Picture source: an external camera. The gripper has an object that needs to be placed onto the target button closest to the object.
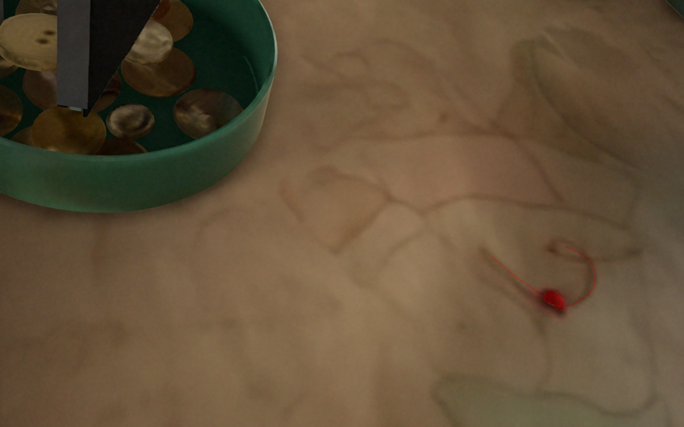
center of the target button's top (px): [72, 79]
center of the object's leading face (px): [42, 49]
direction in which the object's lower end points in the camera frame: [-0.23, 0.67, 0.71]
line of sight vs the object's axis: 54 degrees
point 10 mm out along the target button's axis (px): [69, 47]
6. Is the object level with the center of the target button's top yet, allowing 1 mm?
no
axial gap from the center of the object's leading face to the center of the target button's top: 9.9 mm
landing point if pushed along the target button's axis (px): [47, 81]
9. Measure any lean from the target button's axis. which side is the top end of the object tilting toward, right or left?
right
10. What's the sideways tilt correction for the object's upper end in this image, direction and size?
Left, 2°
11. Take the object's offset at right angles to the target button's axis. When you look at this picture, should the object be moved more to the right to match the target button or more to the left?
right
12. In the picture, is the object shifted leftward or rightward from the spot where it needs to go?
It's shifted leftward.
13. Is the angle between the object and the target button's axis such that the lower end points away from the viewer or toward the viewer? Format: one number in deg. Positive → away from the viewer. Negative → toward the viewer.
-6
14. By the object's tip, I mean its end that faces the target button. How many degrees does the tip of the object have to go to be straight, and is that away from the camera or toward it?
6°, away from the camera
